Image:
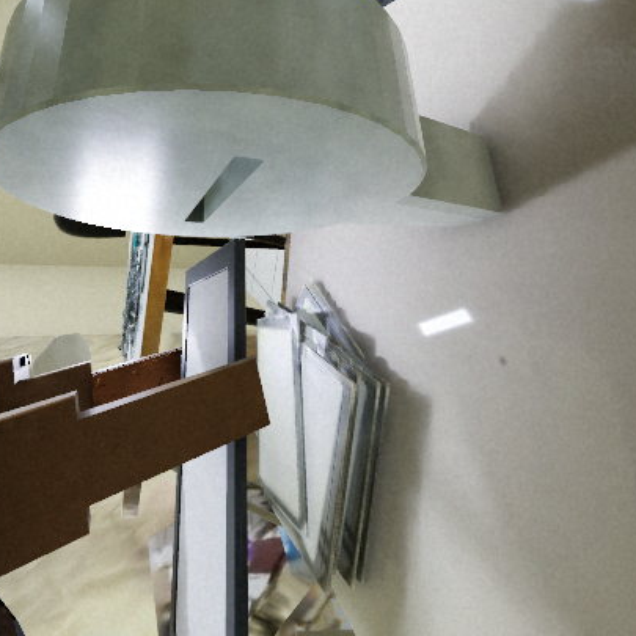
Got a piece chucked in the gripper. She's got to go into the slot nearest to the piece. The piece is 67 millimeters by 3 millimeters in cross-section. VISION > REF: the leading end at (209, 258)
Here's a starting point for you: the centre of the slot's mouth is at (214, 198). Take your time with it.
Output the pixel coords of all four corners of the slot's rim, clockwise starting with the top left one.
(234, 156), (265, 160), (203, 222), (183, 221)
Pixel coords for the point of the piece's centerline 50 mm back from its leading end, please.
(204, 431)
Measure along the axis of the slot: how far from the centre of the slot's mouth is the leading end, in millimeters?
19.3 mm
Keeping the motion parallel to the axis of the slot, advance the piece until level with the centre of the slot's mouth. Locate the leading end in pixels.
(210, 202)
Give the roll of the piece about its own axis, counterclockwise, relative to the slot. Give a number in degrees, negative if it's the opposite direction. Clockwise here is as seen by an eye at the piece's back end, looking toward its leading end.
0
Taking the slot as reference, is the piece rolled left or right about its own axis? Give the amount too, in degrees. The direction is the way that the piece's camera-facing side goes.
0 degrees
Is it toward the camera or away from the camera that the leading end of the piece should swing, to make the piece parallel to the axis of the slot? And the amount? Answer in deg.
Toward, 1 degree
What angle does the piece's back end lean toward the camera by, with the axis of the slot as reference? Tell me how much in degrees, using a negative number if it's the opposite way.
1
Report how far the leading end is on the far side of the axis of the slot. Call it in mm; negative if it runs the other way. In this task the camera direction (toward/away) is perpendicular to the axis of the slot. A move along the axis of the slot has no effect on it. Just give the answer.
5.5
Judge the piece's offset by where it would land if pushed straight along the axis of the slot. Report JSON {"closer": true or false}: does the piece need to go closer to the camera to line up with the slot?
{"closer": true}
